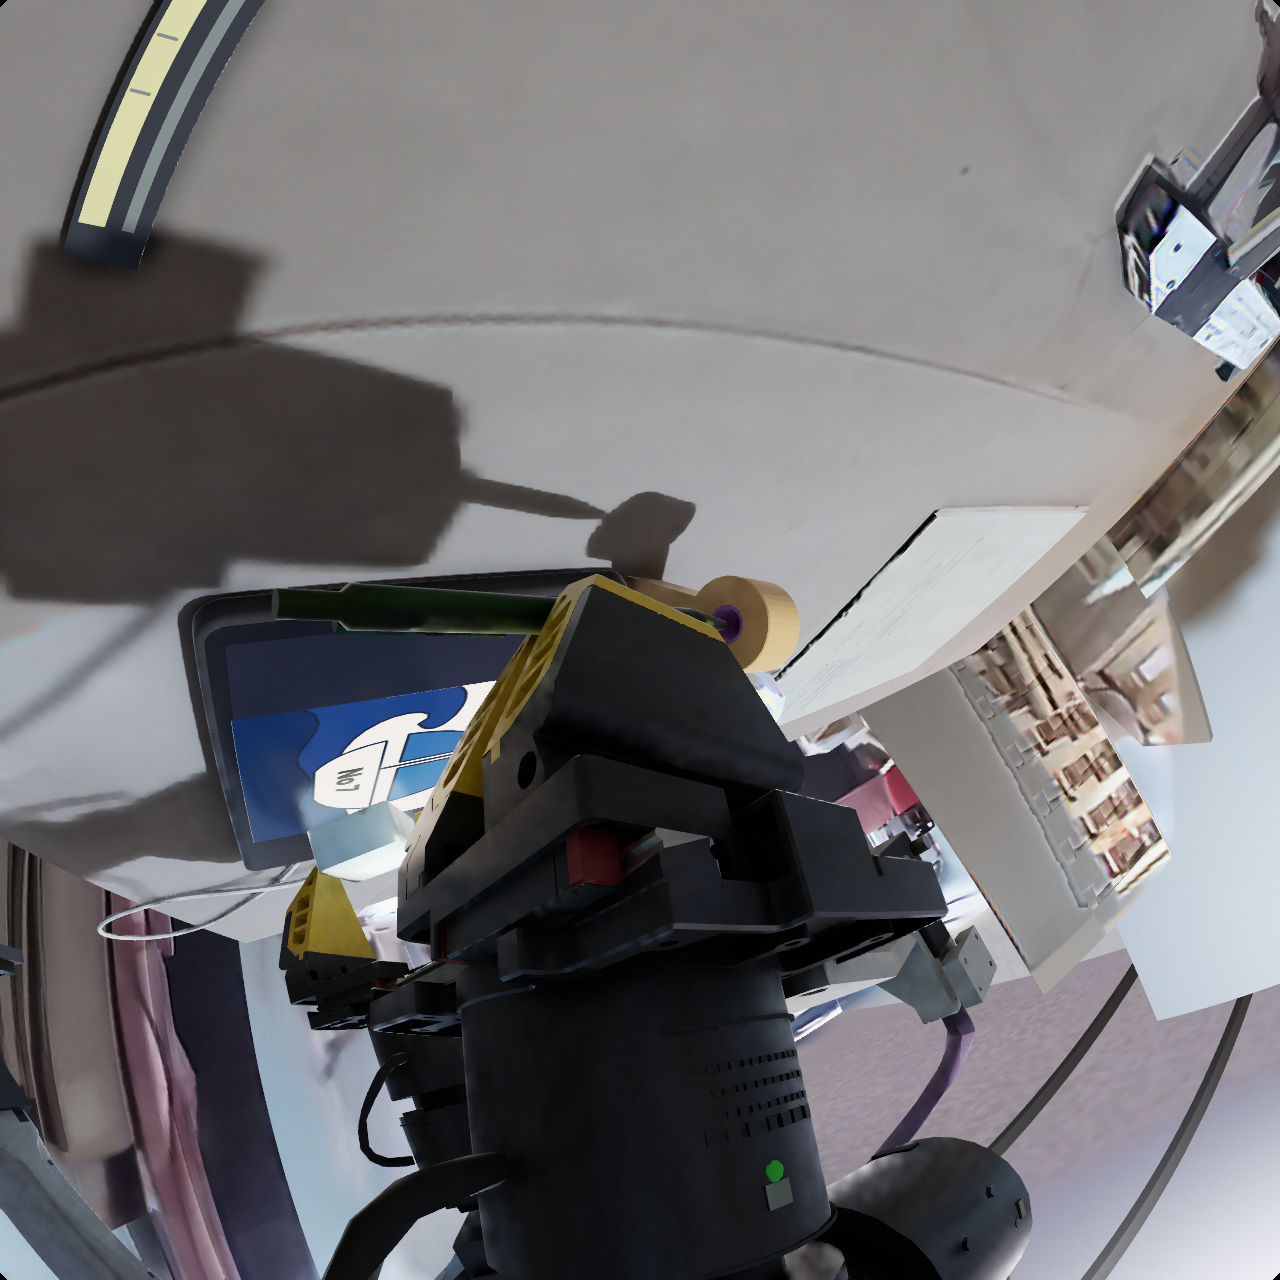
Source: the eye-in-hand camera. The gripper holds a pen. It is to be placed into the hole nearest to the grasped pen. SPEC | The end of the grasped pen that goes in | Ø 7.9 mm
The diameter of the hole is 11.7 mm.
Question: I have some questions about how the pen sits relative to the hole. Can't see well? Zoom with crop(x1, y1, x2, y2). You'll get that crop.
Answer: crop(670, 590, 770, 690)
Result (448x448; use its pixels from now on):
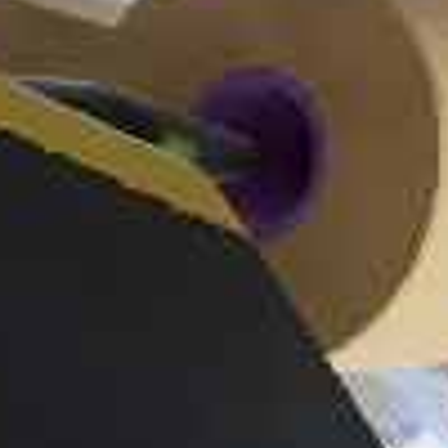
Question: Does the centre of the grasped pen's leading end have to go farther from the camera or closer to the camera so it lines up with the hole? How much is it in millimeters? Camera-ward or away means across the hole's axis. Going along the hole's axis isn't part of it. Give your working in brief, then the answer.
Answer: Leading end at (247, 157), hole at (252, 155)
Gap along the axis ≈ 6.1 mm
Pushed straight in, it lands at (290, 159)
Its miss has a component of 38.9 px closer to the camera
Scale that way ≈ 10.51 px/mm
Offset = 38.9 / 10.51 = 3.7 mm
Answer: 3.7 mm farther
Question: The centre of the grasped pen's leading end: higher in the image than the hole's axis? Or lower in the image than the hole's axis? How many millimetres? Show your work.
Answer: Leading end at (247, 157), hole at (252, 155)
Gap along the axis ≈ 6.1 mm
Pushed straight in, it lands at (290, 159)
Its miss has a component of 2.7 px down in the image
Scale that way ≈ 12.61 px/mm
Offset = 2.7 / 12.61 = 0.2 mm
Answer: 0.2 mm lower
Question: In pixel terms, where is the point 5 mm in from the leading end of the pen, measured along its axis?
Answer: (210, 155)
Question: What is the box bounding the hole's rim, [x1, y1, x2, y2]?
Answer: [191, 81, 314, 228]
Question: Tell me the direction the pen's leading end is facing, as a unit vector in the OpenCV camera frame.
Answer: [0.67, 0.01, 0.74]
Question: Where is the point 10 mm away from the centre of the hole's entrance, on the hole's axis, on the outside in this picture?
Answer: (180, 150)
